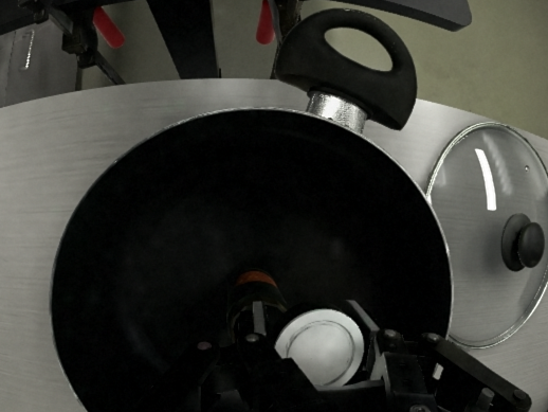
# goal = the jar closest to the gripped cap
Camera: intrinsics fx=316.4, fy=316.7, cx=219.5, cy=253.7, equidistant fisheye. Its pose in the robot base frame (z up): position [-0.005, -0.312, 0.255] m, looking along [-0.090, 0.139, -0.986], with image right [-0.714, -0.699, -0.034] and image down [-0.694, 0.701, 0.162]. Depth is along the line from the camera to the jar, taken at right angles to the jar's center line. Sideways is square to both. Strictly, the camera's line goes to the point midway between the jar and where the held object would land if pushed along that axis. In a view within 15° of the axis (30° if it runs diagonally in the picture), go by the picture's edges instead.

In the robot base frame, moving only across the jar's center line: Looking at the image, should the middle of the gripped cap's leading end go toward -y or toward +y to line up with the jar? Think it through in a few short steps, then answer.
Move to the right ≈ -21.6 mm, along [-0.39, -0.92, 0.00]
Move away from the viewer ≈ 1.4 mm, along [-0.92, 0.39, 0.00]
y: -21.6 × -0.92 + 1.4 × 0.39 = 20.4 mm
Answer: +y
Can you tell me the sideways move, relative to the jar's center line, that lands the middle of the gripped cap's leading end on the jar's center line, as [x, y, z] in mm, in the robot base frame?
[7.2, 20.5, 0.0]
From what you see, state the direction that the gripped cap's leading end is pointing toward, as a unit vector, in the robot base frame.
[-0.05, 0.03, -1.00]
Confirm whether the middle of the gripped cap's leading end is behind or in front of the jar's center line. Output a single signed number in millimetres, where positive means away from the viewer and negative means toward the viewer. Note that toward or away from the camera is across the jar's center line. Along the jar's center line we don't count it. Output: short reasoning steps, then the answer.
Leading end at (311, 342), jar at (261, 332)
Gap along the axis ≈ 35.8 mm
Pushed straight on, it lands at (296, 315)
Its miss has a component of 2.3 px toward the viewer
Scale that way ≈ 1.61 px/mm
Offset = 2.3 / 1.61 = 1.4 mm
Answer: -1.4
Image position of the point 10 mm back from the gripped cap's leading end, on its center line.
(317, 351)
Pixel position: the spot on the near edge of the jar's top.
(250, 303)
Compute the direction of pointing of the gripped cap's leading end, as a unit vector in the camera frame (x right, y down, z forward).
[0.05, -0.11, 0.99]
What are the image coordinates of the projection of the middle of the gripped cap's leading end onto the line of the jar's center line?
(268, 362)
